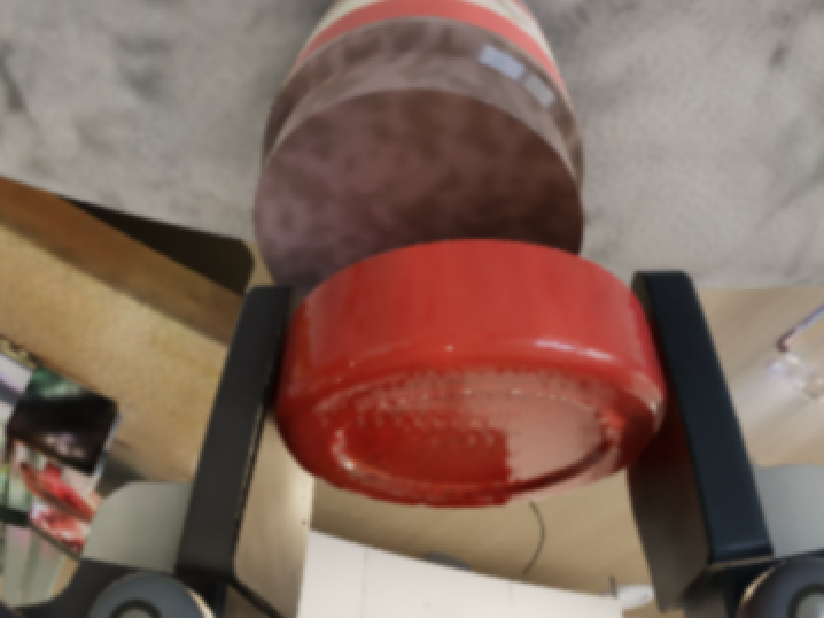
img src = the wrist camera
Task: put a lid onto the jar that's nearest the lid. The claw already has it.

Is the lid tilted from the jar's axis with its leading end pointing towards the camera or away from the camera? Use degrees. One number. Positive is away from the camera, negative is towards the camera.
-10

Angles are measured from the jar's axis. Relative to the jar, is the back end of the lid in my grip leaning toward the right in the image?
Yes

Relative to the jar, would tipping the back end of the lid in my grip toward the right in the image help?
No

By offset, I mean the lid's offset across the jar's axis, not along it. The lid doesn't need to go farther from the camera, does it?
No, it doesn't.

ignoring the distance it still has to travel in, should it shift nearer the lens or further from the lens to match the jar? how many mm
nearer the lens, 12 mm

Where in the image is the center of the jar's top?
(416, 242)

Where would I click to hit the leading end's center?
(468, 357)

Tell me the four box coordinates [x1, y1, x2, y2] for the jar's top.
[253, 89, 584, 353]

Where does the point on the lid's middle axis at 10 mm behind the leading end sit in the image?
(471, 432)

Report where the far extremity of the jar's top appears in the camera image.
(418, 355)

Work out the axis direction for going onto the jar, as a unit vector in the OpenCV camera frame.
[-0.02, -0.63, 0.77]

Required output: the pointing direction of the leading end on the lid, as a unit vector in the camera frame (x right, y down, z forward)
[-0.04, -0.76, 0.65]

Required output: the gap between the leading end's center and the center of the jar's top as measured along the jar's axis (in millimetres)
8 mm

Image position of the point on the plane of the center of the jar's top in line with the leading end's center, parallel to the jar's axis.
(467, 313)

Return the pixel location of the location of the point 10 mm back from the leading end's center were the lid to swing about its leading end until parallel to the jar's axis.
(469, 424)
